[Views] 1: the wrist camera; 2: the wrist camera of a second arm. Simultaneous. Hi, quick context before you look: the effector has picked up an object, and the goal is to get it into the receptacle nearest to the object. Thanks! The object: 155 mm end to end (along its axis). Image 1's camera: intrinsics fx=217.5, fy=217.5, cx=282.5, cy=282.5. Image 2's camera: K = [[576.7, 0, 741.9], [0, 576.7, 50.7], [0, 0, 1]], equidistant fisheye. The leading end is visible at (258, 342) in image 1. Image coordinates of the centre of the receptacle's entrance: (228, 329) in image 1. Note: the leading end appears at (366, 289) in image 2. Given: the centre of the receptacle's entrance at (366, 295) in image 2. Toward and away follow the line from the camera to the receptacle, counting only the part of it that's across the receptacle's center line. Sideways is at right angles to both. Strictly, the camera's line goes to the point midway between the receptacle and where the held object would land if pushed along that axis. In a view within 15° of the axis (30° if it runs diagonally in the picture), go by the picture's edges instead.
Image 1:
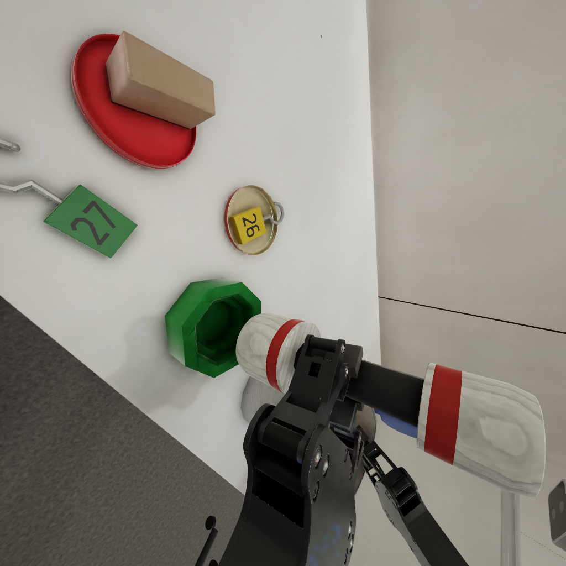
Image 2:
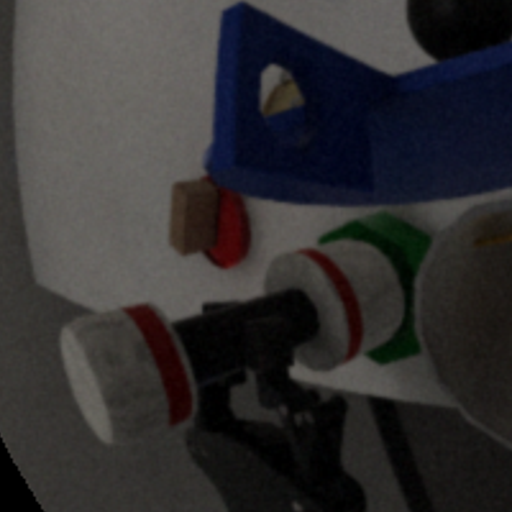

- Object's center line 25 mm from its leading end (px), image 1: (281, 350)
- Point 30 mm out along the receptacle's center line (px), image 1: (252, 341)
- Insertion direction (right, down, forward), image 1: [-0.76, -0.16, 0.63]
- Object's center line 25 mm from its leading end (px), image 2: (332, 302)
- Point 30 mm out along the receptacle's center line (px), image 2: (332, 312)
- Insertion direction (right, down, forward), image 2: [0.01, 0.07, 1.00]
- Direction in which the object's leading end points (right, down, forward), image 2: [0.07, 0.11, 0.99]
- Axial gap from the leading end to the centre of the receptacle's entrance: 19 mm
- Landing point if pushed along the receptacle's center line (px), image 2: (387, 279)
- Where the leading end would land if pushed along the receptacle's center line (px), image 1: (243, 334)

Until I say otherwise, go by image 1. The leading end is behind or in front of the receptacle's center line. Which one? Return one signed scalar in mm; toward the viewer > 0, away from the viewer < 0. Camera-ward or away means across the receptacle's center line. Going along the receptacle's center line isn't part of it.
-20

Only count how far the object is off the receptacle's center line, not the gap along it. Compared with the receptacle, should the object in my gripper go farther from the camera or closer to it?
It should go closer to the camera.

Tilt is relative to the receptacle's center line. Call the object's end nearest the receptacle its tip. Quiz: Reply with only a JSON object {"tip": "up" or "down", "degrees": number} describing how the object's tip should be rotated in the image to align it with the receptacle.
{"tip": "up", "degrees": 4}

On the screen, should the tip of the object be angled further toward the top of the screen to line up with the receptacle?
Yes
